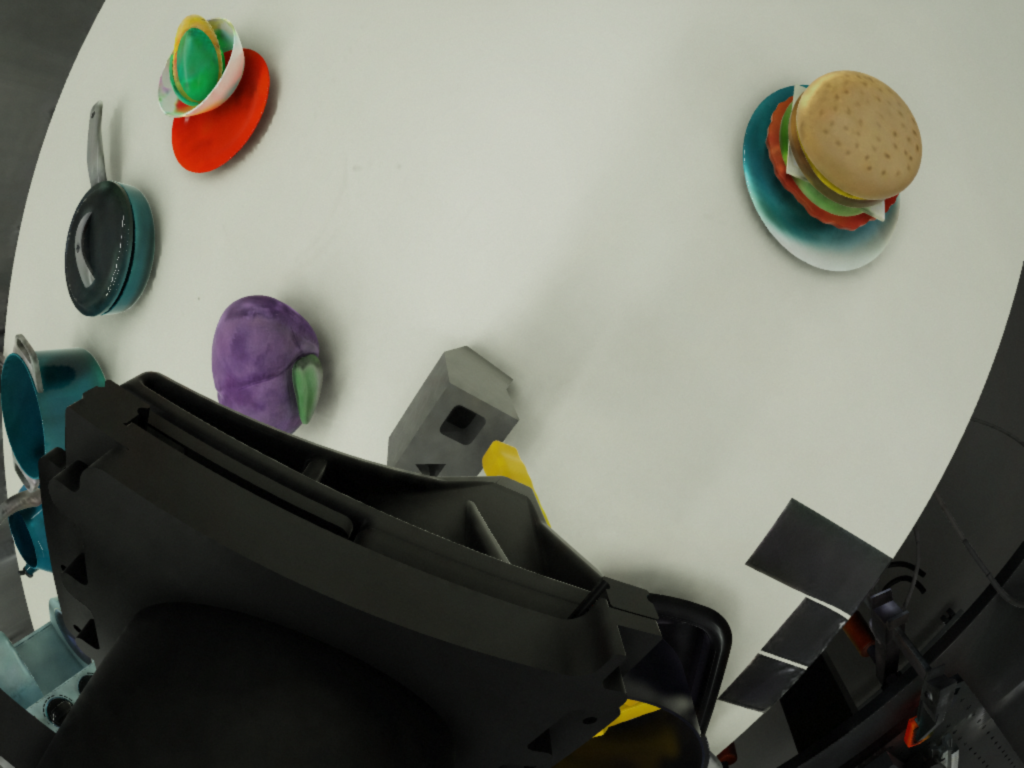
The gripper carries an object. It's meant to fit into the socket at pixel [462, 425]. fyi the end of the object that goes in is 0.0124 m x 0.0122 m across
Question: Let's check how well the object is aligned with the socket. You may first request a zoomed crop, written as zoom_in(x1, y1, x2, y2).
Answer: zoom_in(410, 380, 590, 560)
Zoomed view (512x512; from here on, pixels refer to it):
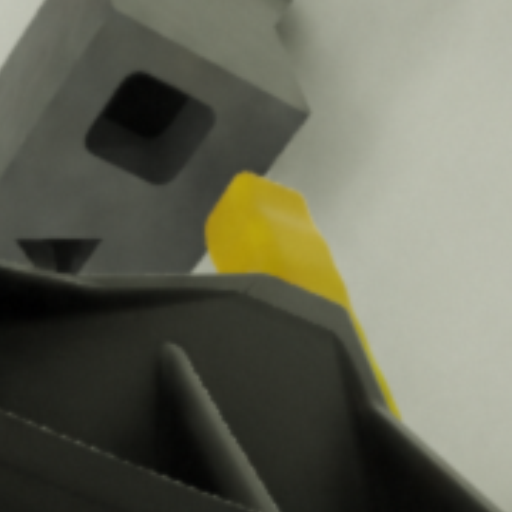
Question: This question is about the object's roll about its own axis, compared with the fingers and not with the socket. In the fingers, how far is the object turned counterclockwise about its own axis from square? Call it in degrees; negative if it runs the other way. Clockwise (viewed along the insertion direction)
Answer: -2
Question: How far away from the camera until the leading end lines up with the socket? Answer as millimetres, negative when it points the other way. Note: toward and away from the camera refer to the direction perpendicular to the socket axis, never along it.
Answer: -8.4
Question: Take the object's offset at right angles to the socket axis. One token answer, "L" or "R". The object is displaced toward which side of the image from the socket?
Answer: R
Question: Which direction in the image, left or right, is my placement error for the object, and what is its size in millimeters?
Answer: Right, 11.6 mm
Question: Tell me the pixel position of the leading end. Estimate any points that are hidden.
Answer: [252, 204]
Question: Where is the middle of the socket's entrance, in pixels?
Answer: [149, 130]
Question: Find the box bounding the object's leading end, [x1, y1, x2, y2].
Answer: [201, 162, 302, 245]
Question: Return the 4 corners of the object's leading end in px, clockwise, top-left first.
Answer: [237, 162], [302, 188], [266, 245], [201, 220]
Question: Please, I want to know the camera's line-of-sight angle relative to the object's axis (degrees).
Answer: 34°
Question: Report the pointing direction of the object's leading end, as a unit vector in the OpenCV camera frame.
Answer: [-0.21, -0.41, 0.89]
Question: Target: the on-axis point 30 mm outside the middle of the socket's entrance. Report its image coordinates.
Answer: [173, 242]
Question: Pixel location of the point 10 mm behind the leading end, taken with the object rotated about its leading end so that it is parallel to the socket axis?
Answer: [264, 243]
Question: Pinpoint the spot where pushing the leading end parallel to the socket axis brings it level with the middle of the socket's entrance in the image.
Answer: [237, 157]
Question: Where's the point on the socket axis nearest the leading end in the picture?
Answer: [159, 176]
